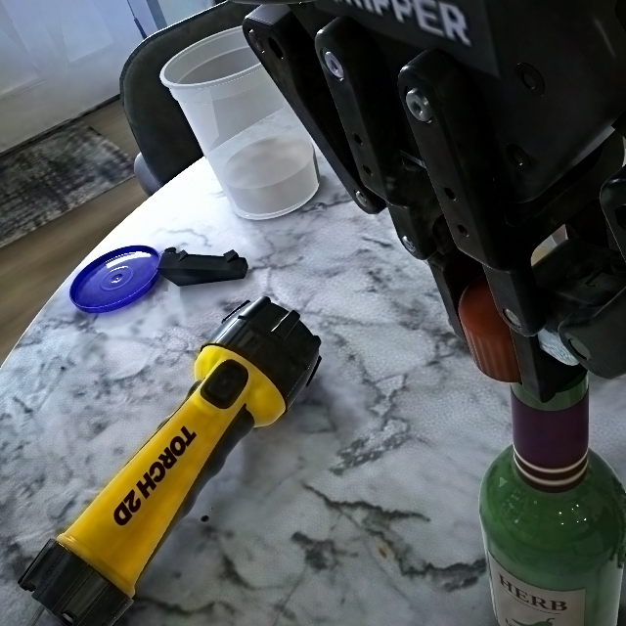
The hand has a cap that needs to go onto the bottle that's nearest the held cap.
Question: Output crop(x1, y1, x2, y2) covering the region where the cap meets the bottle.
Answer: crop(360, 230, 620, 490)
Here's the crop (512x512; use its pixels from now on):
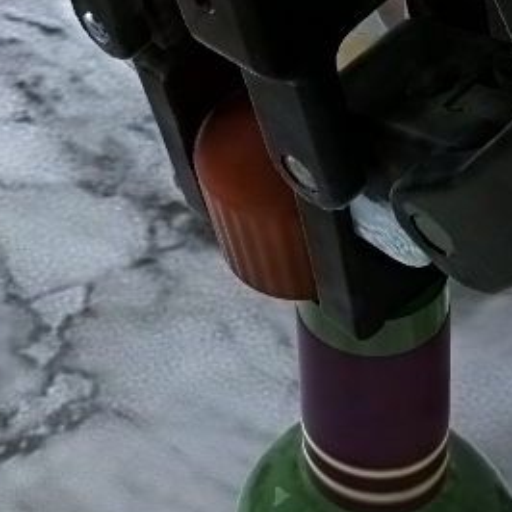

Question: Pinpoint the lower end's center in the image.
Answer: (303, 230)

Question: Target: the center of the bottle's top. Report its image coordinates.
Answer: (370, 264)

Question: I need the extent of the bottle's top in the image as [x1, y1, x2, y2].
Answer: [294, 212, 449, 321]

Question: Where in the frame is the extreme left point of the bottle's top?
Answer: (293, 265)

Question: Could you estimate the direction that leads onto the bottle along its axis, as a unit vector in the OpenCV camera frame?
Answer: [0.25, 0.72, 0.65]

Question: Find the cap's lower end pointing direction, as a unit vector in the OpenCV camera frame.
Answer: [0.36, 0.59, 0.72]

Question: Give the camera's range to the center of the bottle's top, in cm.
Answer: 18.9 cm

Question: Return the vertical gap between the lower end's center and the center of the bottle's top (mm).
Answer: 3.2 mm

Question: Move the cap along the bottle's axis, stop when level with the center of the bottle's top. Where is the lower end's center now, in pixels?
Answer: (304, 245)

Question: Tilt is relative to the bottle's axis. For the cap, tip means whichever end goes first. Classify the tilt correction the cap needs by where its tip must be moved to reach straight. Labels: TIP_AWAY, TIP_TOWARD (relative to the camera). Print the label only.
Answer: TIP_TOWARD

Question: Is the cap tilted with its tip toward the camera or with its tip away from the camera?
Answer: It's tilted 9° with its tip away from the camera.

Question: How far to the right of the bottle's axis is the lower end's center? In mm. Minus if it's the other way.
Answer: -8.8

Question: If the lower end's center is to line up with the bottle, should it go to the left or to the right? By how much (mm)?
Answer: Right, 8.8 mm

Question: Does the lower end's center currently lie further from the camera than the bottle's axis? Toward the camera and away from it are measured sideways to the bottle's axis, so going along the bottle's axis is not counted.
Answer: Yes

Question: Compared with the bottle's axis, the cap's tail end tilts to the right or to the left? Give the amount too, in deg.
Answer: Left, 5 deg

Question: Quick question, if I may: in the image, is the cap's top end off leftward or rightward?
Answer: It is off 5° leftward.
